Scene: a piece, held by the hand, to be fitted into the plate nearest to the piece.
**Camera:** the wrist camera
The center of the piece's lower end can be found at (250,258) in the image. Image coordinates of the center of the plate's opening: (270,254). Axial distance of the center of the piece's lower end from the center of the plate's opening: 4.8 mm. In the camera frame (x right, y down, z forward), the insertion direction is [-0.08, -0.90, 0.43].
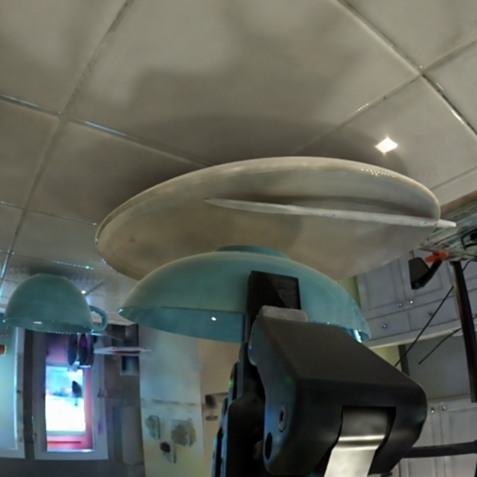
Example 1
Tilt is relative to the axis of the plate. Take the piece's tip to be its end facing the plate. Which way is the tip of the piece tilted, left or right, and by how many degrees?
Right, 9 degrees

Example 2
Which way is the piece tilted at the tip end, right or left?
Right

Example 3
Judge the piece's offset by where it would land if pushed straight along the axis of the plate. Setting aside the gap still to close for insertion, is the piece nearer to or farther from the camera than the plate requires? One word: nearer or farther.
nearer

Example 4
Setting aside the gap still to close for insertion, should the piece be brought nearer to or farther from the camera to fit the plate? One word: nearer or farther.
farther
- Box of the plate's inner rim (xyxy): [101, 169, 434, 292]
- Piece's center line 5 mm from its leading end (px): (250,266)
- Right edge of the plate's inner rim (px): (423,238)
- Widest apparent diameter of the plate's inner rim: 334 px
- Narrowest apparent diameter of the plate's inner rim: 119 px
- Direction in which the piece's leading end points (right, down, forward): [0.09, -0.90, 0.42]
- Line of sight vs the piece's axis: 73°
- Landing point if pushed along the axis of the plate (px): (250,251)
